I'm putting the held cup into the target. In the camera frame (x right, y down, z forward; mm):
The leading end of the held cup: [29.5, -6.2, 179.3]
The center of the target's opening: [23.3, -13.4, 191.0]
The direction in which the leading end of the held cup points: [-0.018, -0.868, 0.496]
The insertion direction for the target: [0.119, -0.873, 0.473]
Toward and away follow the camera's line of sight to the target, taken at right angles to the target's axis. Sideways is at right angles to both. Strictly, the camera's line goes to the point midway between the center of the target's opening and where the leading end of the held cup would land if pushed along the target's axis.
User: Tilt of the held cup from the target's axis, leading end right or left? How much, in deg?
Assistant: Left, 8°

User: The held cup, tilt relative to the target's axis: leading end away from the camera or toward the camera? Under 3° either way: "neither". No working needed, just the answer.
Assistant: neither

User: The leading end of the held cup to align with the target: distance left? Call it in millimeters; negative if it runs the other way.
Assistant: 8

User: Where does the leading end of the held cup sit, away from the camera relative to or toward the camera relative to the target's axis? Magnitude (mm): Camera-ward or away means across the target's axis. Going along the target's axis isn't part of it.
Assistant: Toward, 6 mm
